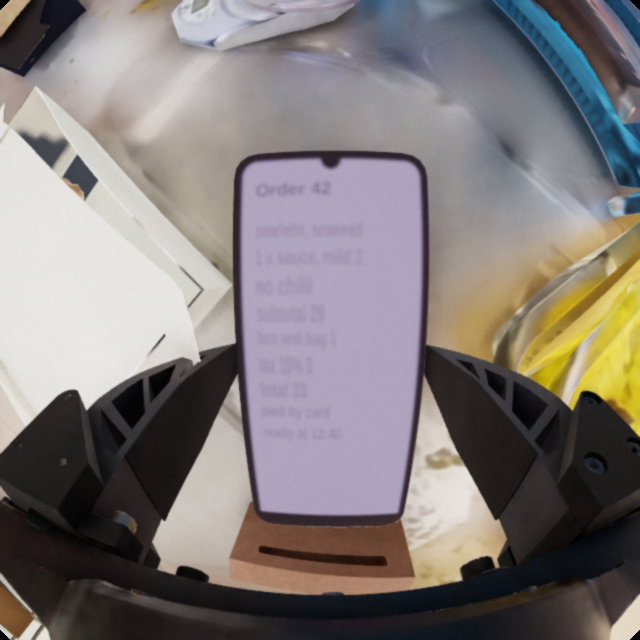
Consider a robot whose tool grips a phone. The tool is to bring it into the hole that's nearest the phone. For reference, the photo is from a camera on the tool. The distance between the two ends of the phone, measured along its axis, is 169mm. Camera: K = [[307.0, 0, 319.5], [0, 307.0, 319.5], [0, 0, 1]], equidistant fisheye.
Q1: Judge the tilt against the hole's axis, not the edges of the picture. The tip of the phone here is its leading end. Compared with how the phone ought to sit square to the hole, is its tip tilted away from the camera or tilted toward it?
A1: Away from the camera

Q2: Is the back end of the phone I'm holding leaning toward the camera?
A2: Yes.

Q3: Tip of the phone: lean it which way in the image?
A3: Left

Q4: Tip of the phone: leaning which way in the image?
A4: Right

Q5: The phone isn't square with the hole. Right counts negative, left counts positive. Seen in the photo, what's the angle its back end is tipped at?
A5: 8°

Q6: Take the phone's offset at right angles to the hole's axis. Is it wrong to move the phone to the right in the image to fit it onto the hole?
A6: No

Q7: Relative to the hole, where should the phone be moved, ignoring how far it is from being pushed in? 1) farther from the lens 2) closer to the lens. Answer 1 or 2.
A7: 1

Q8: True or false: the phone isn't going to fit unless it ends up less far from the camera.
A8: False
